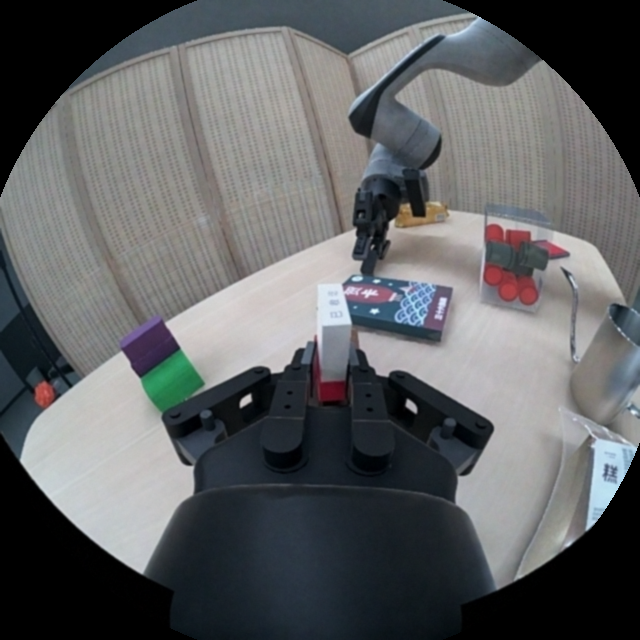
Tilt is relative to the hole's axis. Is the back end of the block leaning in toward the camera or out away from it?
toward
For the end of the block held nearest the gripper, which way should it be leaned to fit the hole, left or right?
left
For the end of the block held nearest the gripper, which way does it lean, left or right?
right
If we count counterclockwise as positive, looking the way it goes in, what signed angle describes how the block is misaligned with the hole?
6°
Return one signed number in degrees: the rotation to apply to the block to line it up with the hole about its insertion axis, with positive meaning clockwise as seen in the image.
6
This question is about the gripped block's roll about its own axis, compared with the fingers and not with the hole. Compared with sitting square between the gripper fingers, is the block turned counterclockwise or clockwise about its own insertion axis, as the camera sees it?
Counterclockwise
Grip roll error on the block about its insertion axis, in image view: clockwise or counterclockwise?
counterclockwise
